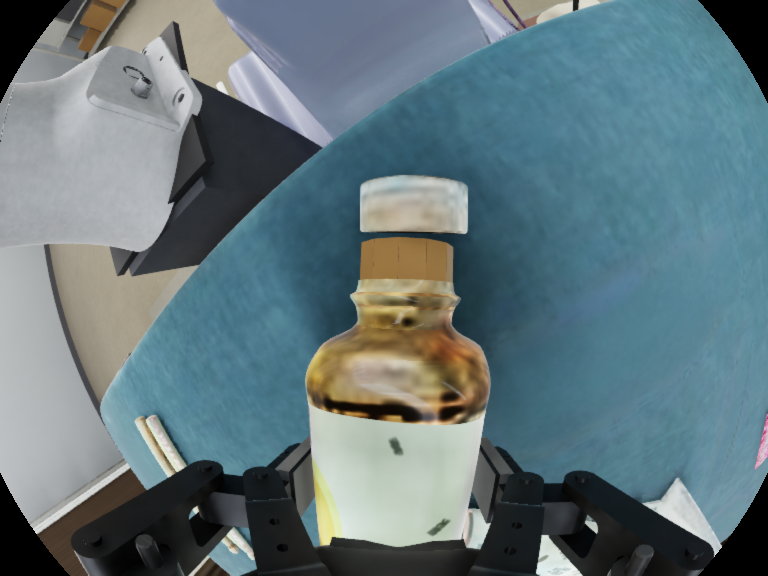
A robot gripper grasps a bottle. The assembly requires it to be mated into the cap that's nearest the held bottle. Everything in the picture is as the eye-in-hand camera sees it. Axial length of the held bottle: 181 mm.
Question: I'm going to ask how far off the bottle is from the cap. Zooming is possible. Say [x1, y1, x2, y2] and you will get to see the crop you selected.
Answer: [200, 146, 630, 576]
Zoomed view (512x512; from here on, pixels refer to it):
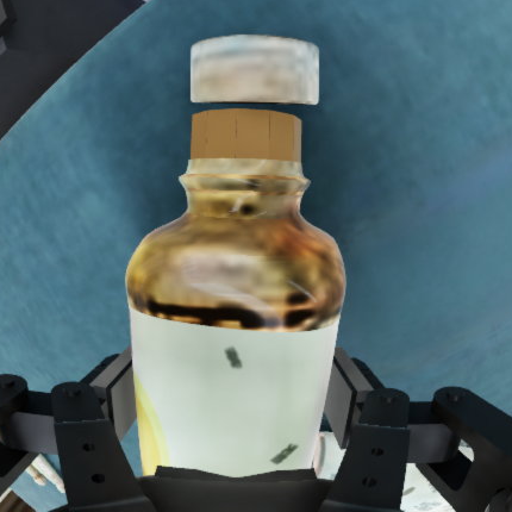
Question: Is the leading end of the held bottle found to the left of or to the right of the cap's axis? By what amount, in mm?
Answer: left, 2.5 mm
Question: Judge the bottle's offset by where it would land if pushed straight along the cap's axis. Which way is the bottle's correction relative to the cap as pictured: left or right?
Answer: Right
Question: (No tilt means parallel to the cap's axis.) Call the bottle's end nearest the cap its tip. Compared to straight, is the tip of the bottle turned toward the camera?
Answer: No
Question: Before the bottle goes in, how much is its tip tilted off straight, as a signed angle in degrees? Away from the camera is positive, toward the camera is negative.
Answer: +12.0°
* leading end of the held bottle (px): (246, 119)
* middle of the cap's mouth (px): (254, 102)
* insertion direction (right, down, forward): [0.01, -0.98, -0.17]
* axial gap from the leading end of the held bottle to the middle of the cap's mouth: 5.2 mm
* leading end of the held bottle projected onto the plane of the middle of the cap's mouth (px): (246, 102)
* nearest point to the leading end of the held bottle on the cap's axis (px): (254, 119)
